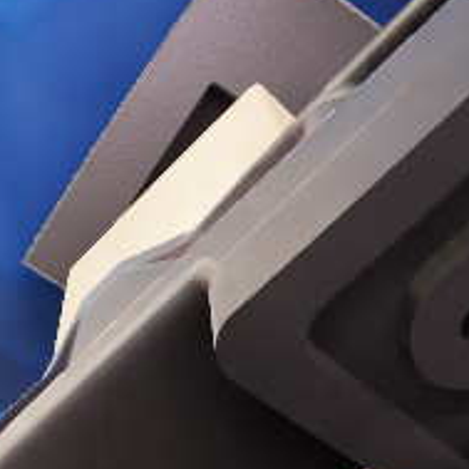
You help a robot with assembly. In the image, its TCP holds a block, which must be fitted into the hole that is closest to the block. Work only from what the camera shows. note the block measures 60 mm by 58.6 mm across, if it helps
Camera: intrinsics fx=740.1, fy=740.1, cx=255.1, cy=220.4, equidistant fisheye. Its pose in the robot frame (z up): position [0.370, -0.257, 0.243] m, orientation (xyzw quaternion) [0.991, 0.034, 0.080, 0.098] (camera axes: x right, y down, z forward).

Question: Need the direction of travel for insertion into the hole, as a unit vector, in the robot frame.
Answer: [0.00, 0.00, -1.00]
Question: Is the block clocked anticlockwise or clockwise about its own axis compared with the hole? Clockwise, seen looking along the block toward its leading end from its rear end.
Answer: clockwise
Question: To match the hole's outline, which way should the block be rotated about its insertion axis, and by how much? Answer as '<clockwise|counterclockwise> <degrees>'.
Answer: counterclockwise 9
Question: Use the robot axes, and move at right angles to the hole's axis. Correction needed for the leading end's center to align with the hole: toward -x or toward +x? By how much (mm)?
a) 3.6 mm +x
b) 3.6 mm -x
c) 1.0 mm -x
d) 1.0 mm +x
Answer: a
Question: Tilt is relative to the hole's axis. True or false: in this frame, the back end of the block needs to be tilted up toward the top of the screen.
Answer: True
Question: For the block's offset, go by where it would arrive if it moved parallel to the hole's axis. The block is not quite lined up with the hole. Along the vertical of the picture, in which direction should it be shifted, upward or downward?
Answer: Downward
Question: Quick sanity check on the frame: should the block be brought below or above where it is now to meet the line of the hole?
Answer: Below
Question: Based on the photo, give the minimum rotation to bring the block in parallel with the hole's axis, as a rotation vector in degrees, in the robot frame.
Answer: [-14, 0, 0]
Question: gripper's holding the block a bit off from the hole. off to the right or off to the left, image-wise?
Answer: to the left
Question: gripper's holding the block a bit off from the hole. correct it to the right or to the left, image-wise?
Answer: to the right
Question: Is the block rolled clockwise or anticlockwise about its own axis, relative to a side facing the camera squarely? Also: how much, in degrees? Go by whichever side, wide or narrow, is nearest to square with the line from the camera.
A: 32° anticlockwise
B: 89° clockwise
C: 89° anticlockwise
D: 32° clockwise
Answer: A
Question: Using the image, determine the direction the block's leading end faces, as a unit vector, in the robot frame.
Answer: [0.00, 0.24, -0.97]
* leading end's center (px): [252, 260]
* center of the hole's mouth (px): [239, 229]
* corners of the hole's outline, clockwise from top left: [212, 80], [381, 197], [264, 365], [92, 262]
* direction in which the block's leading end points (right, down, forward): [-0.12, -0.43, 0.89]
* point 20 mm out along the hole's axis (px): [249, 245]
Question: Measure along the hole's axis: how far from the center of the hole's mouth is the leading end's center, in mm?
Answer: Can't tell exactly when looking along the axis: probably 41 to 63 mm. A side view would settle it.
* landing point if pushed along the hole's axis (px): [228, 219]
